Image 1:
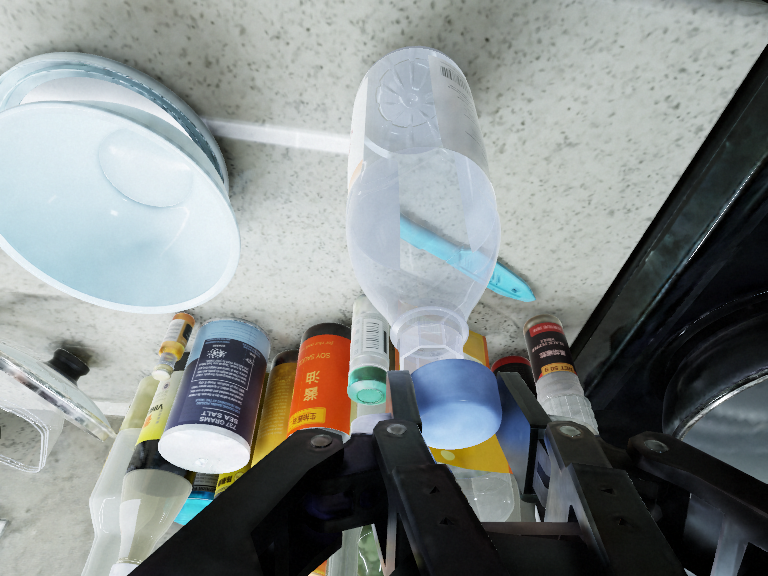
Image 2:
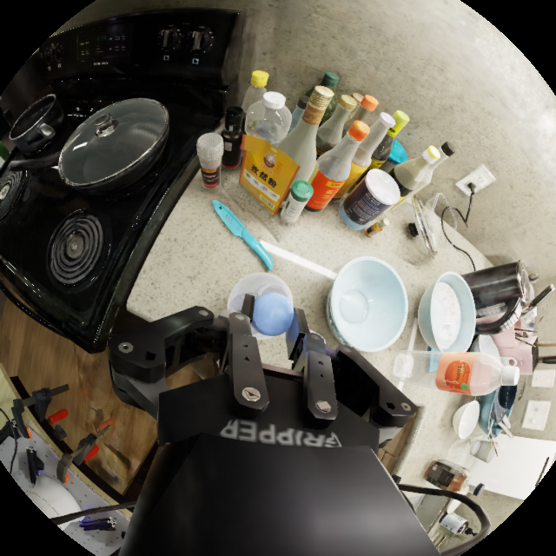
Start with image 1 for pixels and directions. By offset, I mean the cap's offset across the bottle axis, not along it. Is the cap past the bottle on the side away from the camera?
No
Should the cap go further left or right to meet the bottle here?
left
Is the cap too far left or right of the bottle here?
right
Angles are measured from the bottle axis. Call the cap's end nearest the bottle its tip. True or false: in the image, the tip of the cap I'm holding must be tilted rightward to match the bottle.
True
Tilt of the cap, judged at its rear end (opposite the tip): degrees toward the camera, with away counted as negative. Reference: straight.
1.5°
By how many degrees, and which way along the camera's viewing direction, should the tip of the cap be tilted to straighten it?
1.5° toward the camera
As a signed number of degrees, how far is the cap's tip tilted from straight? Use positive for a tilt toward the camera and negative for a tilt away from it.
-1.5°
